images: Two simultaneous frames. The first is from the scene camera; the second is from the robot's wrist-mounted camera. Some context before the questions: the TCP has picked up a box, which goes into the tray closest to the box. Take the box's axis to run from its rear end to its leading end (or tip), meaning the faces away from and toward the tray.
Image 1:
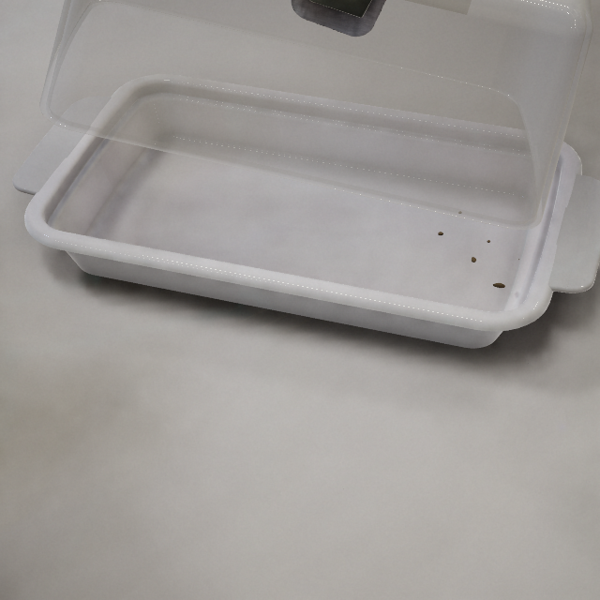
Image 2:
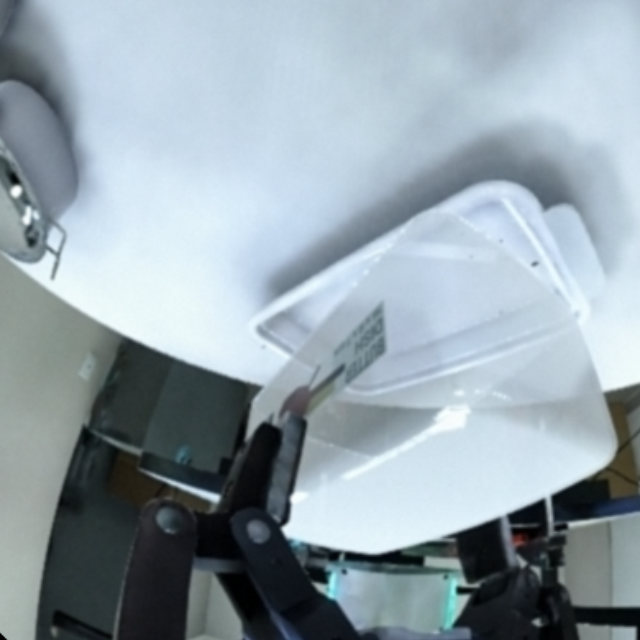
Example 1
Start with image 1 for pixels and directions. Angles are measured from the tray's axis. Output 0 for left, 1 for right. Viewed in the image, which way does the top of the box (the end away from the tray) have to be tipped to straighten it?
0

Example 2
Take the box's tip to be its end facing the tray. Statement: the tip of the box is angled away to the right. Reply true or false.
false

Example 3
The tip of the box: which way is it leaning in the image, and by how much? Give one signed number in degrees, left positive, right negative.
13°

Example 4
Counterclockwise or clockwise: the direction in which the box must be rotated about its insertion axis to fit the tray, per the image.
clockwise

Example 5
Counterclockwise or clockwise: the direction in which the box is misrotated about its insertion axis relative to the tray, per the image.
counterclockwise

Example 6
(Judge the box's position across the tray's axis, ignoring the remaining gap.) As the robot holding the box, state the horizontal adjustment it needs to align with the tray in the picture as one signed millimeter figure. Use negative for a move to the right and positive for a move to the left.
-3.0 mm

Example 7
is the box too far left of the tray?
yes

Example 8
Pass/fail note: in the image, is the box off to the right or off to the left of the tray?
Off to the left

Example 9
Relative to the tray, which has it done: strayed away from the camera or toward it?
away

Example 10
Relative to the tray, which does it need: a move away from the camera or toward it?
toward

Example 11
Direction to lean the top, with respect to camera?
Toward the camera.

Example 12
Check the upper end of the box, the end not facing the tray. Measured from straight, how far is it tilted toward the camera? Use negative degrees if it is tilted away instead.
-4°
